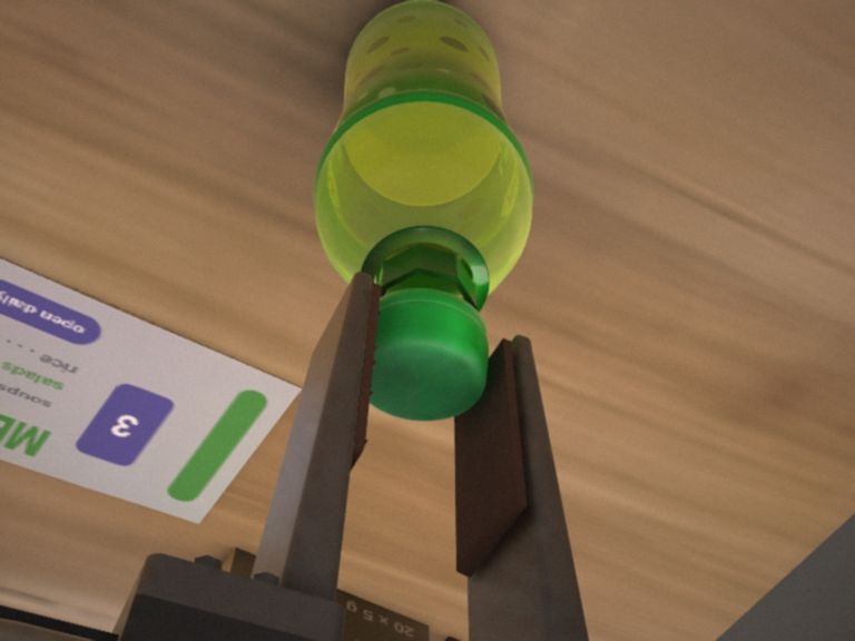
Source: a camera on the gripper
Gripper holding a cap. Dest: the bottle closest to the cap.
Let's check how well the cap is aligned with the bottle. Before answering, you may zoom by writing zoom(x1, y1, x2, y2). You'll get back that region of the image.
zoom(330, 240, 540, 450)
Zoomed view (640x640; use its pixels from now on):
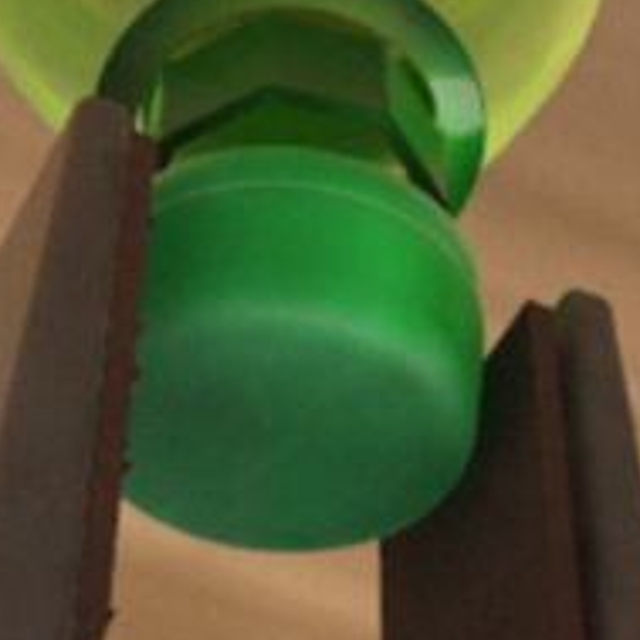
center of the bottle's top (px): x=288, y=224
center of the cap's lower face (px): x=286, y=283
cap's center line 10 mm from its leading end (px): x=277, y=384
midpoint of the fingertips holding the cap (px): x=277, y=329
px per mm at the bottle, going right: 13.0
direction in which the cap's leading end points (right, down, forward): [0.07, -0.72, 0.69]
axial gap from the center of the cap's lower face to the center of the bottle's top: 5.3 mm
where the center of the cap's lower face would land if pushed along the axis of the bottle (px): x=286, y=245

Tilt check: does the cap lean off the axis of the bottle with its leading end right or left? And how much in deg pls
4° right

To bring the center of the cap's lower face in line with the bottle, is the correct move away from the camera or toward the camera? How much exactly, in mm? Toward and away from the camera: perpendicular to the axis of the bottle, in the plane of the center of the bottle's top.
1.9 mm toward

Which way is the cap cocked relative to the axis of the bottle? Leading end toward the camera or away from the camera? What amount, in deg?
14° toward

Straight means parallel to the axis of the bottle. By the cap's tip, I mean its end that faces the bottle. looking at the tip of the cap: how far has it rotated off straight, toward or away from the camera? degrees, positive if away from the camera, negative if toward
-14°
